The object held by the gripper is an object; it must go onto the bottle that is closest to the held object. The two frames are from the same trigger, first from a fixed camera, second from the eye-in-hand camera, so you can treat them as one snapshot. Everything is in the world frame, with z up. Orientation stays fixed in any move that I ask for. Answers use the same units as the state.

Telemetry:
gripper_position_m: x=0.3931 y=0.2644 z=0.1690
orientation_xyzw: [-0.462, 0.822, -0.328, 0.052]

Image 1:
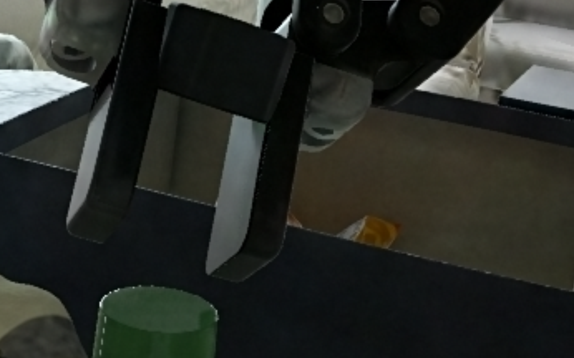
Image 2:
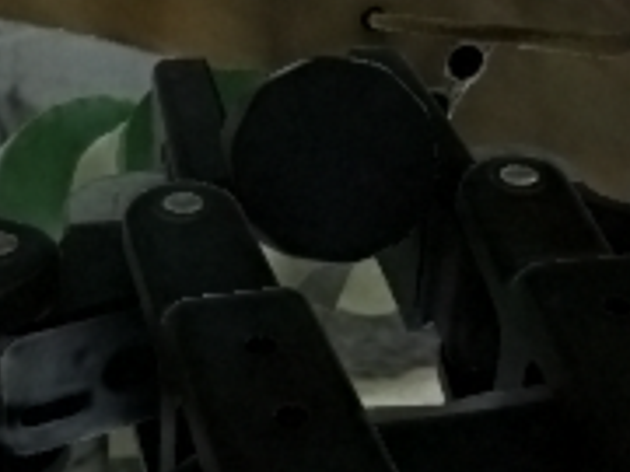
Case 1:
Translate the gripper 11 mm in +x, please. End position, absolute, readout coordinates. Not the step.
x=0.4041 y=0.2644 z=0.1690
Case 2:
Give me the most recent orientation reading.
[-0.462, 0.822, -0.328, 0.052]
